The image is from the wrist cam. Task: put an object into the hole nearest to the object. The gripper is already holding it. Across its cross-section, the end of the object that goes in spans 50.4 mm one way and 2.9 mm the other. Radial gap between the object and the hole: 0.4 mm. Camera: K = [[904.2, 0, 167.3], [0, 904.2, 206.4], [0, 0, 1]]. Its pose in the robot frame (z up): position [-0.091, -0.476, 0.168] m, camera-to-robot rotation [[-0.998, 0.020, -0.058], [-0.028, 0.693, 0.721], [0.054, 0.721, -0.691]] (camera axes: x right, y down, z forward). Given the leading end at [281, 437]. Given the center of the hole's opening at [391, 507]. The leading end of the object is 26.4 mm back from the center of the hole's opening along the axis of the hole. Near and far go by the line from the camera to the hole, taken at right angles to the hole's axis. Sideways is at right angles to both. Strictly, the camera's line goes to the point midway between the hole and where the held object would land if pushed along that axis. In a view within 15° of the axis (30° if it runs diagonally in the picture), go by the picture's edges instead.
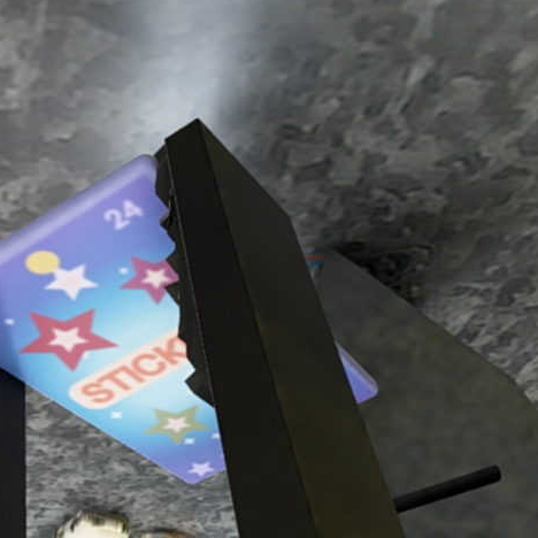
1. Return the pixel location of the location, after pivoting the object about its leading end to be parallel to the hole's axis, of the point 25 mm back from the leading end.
[221, 389]

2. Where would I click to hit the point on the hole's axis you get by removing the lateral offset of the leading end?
[337, 464]

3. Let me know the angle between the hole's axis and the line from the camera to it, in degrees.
30

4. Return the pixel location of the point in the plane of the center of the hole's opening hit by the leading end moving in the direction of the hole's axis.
[336, 481]

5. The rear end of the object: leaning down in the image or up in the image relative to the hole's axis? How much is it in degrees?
0 degrees

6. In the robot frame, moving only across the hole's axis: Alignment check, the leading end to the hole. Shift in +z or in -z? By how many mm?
10.3 mm +z

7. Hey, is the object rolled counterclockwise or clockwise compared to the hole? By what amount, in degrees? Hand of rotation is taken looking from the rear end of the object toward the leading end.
5 degrees counterclockwise

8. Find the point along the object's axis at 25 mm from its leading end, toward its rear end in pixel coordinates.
[219, 390]

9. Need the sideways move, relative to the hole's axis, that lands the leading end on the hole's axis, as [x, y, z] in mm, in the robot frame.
[-9.4, -6.9, 10.3]

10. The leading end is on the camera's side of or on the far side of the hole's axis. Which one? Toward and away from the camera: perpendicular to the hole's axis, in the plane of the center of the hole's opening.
far side

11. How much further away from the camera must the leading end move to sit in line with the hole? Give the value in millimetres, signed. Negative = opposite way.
-15.2

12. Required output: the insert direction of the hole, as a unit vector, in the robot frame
[-0.59, 0.81, 0.00]

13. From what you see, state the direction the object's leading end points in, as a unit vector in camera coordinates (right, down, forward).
[0.58, 0.54, 0.61]
